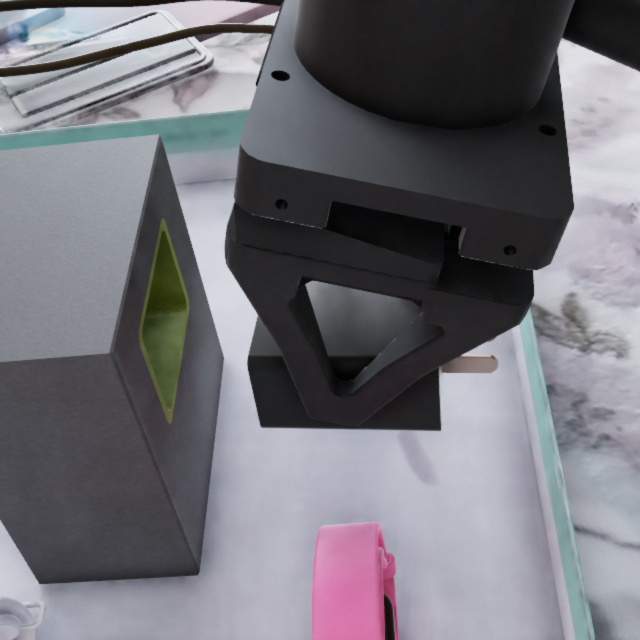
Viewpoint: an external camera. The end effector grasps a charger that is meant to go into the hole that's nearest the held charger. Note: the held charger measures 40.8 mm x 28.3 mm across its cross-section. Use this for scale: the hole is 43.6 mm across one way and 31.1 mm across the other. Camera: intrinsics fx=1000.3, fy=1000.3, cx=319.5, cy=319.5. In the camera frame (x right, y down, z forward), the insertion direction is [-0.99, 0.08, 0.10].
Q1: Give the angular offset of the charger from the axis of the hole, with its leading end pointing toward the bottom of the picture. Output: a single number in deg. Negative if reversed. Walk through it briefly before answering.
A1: Leading end at [264, 347]
50 mm back along its center line: [436, 348]
If it were straight, that would be at [435, 334]
The difference has a component of 14.1 px toward the bottom of the picture
At about 3.5 px/mm, that's 14.1 / 3.5 = 4.0 mm
Its rear end leans asin(4.0 / 50) = 5° that way, so its leading end points toward the top of the picture
So: -5

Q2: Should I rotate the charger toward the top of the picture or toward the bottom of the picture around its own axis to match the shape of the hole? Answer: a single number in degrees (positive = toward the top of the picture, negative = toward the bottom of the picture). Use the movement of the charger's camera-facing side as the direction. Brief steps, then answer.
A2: Across its leading end, its midline runs from [257, 311] to [271, 381]
Matched to the hole, that would run from [257, 313] to [271, 380]
So it's rolled about 2° toward the top of the picture
So: -2

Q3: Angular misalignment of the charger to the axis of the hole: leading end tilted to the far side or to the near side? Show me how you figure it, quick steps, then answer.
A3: If it were straight, the charger would be seen about 81° from end-on
It's seen about 78° from end-on
Its rear end leans 81 - 78 = 3° to the near side, so its leading end points to the far side
So: far side

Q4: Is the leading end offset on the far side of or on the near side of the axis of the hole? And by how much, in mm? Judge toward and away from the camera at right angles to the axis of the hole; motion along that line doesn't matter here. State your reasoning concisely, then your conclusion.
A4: Leading end at [264, 347], hole at [166, 319]
Gap along the axis ≈ 23.3 mm
Pushed straight in, it lands at [186, 354]
Its miss has a component of 17.2 px to the far side
Scale that way ≈ 0.85 px/mm
Offset = 17.2 / 0.85 = 20.2 mm
So: far side, 20.2 mm

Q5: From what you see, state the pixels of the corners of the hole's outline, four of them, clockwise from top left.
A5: [163, 225], [187, 305], [170, 416], [140, 335]

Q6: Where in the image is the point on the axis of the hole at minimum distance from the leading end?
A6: [250, 312]
